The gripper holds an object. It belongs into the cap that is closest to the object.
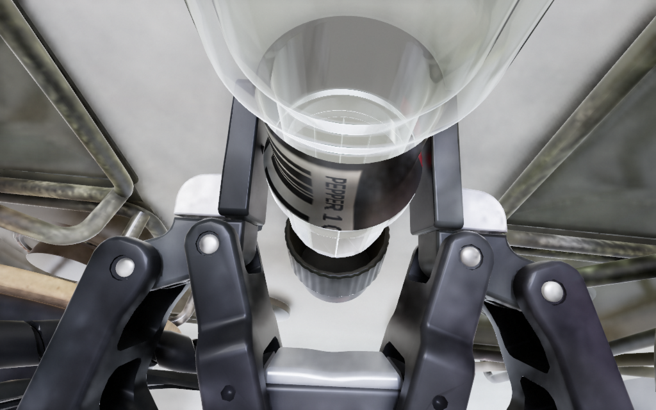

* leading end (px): [337, 212]
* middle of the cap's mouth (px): [337, 228]
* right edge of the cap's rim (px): [385, 230]
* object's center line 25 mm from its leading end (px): [340, 184]
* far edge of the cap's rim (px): [338, 190]
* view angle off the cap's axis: 32°
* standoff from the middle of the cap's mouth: 0.0074 m
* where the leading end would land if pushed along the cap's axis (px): [337, 222]
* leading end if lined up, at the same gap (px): [337, 218]
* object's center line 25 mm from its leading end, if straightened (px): [339, 169]

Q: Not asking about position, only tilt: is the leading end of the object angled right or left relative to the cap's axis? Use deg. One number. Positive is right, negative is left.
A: -1

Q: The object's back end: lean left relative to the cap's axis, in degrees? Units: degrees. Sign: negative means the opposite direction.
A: -1

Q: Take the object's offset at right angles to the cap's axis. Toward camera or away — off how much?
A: 2.8 mm away from the camera.

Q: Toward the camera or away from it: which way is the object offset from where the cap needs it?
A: Away

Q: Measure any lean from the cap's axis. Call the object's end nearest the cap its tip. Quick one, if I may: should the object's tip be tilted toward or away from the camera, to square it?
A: Toward

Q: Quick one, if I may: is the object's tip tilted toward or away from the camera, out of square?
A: Away
